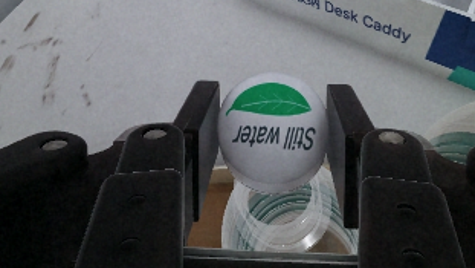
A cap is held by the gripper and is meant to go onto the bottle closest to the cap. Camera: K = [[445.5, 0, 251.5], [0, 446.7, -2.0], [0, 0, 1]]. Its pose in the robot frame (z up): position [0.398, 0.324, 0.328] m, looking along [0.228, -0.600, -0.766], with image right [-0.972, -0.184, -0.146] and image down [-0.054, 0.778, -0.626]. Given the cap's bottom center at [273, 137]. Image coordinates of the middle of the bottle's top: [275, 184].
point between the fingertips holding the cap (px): [273, 116]
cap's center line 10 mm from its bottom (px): [272, 128]
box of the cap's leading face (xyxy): [220, 87, 326, 195]
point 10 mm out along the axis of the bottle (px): [271, 173]
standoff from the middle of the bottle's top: 4.1 mm
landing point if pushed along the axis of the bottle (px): [274, 142]

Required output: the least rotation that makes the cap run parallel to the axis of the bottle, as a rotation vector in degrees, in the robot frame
[7, 7, 0]

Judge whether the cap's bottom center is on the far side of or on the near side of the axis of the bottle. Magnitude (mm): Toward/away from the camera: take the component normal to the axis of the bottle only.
12.2 mm to the far side

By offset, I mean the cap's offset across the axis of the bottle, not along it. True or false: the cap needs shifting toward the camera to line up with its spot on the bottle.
True

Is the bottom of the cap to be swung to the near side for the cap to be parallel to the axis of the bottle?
yes

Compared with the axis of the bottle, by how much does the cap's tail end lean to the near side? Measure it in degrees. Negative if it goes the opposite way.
9

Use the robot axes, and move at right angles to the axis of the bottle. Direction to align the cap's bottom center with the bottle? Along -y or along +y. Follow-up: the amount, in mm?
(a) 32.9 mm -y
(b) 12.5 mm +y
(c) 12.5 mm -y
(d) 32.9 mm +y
b

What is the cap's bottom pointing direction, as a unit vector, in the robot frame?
[0.12, -0.12, -0.99]

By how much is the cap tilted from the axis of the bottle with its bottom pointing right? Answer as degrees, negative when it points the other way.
-3

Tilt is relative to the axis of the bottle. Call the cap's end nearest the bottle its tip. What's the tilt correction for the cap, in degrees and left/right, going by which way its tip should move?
3° right
